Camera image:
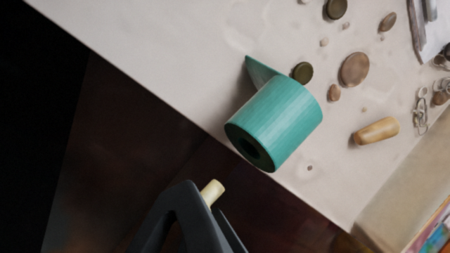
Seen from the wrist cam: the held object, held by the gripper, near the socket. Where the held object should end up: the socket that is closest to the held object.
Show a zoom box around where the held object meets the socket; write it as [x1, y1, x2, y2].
[180, 110, 280, 210]
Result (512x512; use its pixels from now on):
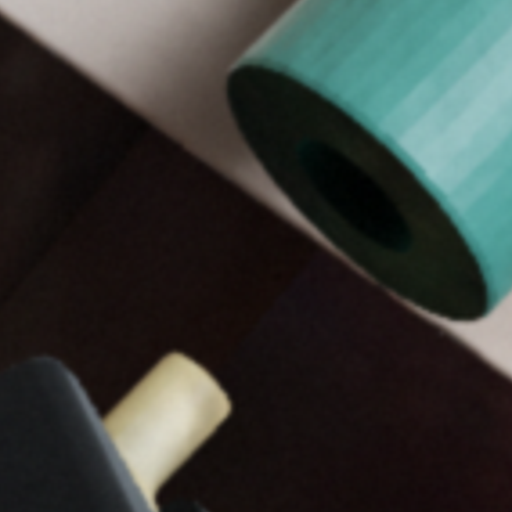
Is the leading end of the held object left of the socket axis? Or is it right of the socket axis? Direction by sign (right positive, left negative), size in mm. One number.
1.5
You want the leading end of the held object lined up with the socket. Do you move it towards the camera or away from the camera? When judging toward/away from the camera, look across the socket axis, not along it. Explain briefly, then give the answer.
Leading end at (203, 378), socket at (353, 195)
Gap along the axis ≈ 17.9 mm
Pushed straight in, it lands at (357, 220)
Its miss has a component of 15.4 px away from the camera
Scale that way ≈ 3.88 px/mm
Offset = 15.4 / 3.88 = 4.0 mm
=> Towards
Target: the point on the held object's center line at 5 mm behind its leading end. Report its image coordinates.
(158, 424)
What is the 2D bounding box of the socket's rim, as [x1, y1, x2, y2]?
[296, 138, 412, 252]
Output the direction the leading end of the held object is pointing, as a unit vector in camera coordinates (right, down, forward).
[0.68, -0.66, 0.33]
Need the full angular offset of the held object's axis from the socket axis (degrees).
1
